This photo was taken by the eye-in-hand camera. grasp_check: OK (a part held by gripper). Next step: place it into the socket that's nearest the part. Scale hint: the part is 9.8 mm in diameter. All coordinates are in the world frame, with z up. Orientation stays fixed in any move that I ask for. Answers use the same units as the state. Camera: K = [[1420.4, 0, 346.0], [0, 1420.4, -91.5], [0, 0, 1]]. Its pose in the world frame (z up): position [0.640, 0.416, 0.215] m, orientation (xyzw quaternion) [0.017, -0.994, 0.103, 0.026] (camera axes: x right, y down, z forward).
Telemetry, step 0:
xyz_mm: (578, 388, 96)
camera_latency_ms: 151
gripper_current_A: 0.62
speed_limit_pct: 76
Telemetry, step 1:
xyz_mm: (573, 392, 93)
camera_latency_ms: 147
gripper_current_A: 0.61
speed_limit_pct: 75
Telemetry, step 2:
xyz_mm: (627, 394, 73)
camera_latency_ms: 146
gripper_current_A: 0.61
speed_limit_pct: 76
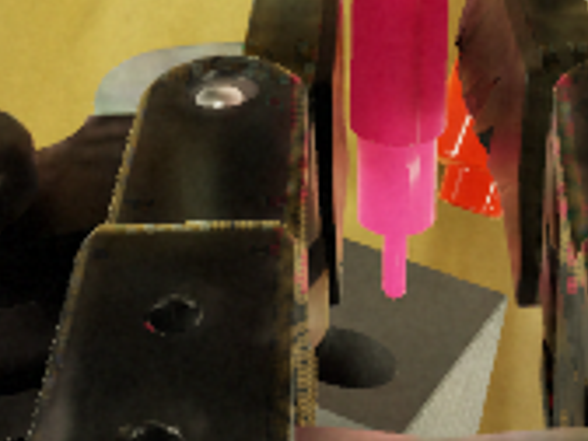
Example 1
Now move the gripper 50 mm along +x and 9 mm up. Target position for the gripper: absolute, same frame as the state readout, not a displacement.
(677, 394, 82)
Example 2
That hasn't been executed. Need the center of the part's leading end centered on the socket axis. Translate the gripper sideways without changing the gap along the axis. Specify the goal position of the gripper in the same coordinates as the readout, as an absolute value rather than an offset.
(631, 394, 74)
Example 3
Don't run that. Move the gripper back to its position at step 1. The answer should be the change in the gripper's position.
(-54, -2, 20)
